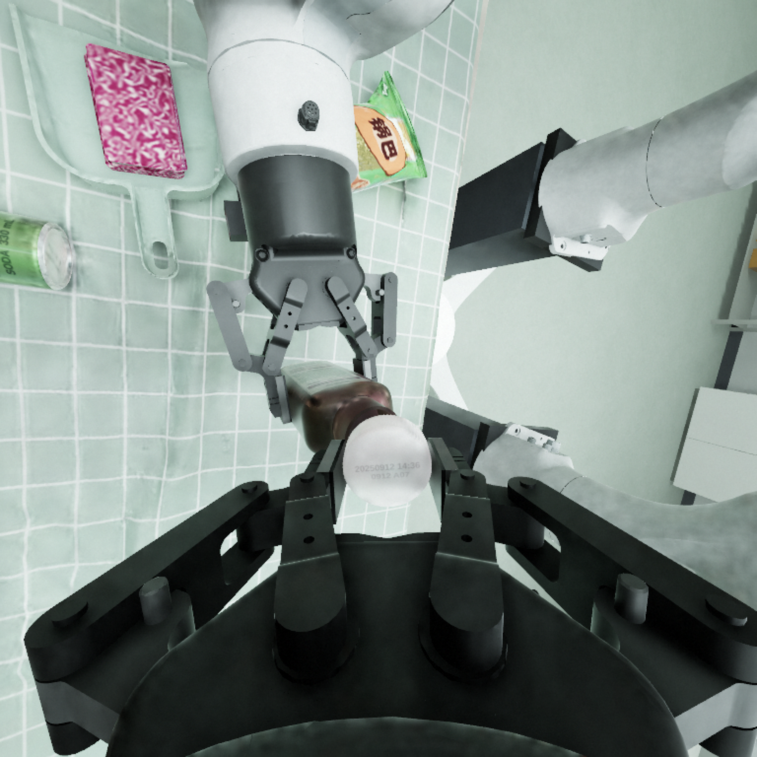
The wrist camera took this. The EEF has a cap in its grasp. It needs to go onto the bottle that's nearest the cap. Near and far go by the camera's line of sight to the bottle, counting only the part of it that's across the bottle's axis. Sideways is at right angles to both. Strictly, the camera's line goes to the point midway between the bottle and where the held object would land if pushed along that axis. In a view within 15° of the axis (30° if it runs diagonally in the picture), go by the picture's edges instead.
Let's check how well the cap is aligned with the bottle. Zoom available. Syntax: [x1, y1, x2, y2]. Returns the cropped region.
[330, 380, 470, 520]
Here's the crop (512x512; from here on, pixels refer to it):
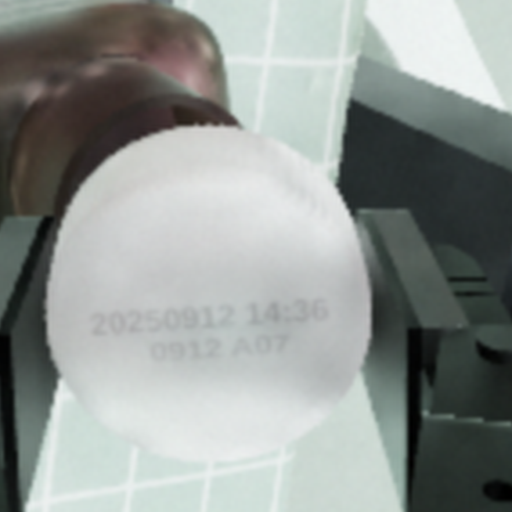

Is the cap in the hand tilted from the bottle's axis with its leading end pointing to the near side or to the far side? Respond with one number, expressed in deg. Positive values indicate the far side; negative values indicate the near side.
17

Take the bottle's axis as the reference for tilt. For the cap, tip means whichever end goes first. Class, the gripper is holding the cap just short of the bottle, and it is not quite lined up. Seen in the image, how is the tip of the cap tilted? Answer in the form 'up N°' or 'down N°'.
up 21°

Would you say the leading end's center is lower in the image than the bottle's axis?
Yes

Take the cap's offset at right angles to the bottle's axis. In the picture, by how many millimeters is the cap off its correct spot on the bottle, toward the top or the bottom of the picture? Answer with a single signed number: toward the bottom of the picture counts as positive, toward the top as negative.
+2.3 mm

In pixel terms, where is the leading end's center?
[207, 265]

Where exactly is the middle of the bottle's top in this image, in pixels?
[161, 206]

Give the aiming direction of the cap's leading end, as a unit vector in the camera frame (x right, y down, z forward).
[0.02, -0.26, 0.97]

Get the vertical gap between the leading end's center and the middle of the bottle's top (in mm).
15.8 mm

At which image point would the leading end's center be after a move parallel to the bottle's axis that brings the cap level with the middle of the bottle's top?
[158, 224]

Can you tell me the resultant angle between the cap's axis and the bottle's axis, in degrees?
27°

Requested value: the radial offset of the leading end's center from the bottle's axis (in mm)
2.8 mm
